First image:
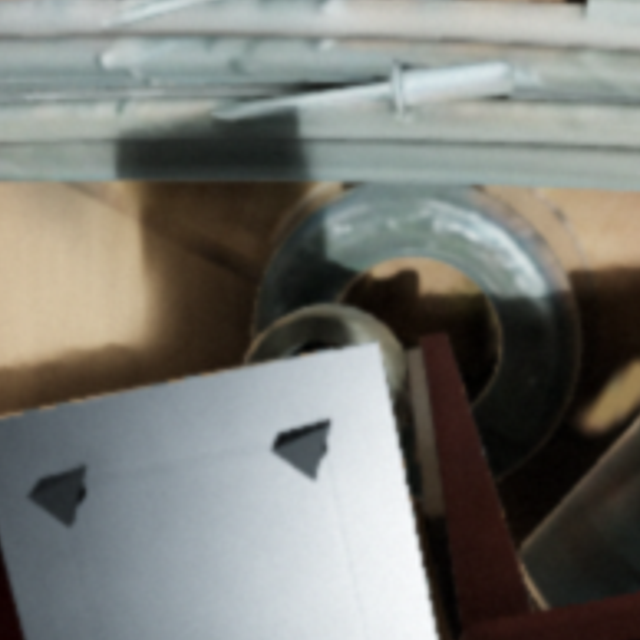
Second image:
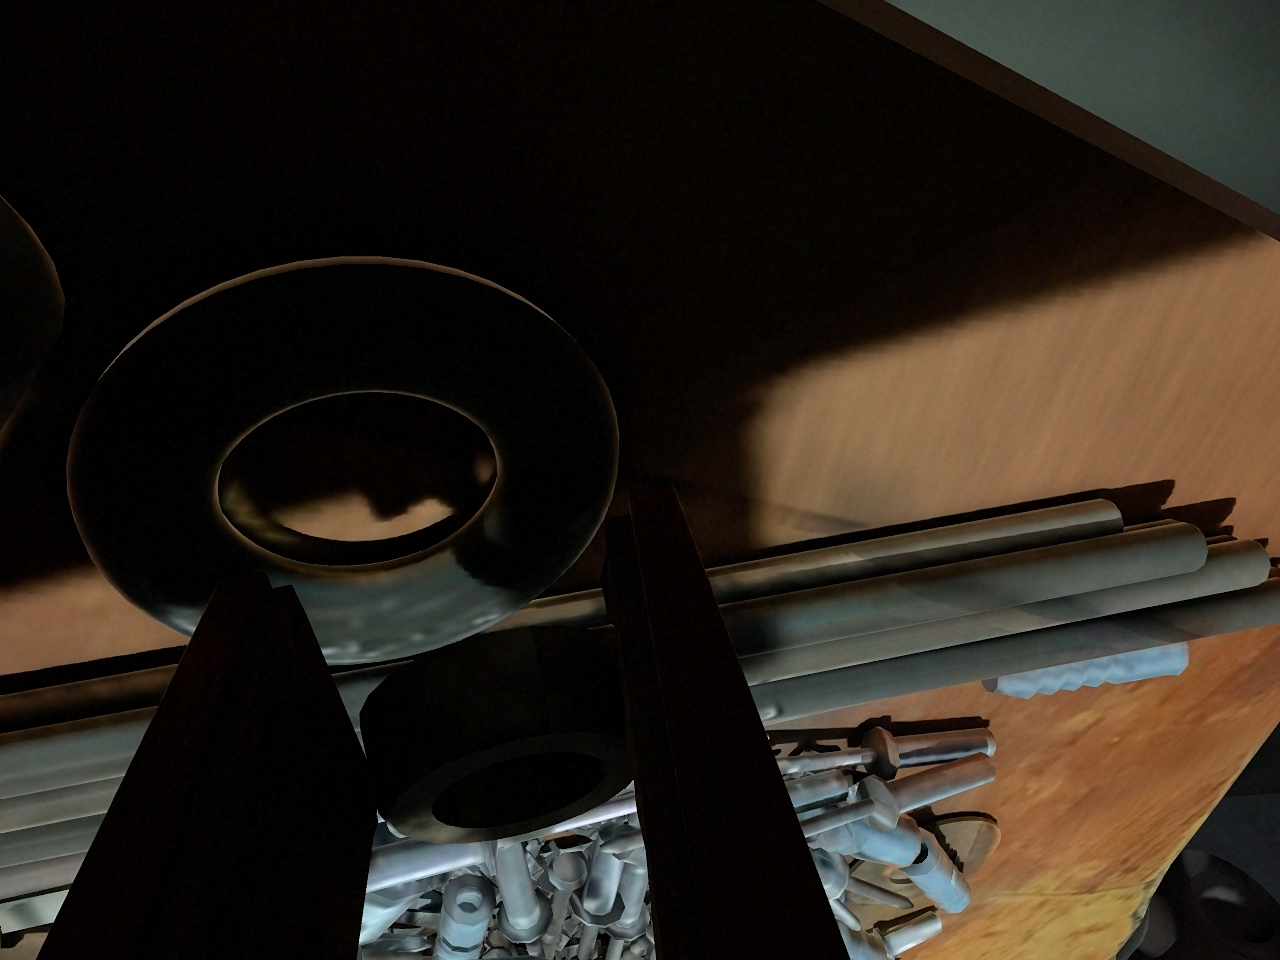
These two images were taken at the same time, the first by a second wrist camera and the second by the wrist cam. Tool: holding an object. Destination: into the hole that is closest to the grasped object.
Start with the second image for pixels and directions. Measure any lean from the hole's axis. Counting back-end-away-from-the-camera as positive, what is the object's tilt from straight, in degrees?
8.4 degrees

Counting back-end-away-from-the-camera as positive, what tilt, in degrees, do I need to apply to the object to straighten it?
-8.4 degrees

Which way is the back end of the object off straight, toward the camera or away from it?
Away from the camera, by 8.4°.

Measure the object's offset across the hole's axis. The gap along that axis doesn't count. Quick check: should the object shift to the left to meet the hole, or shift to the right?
It should shift to the left.
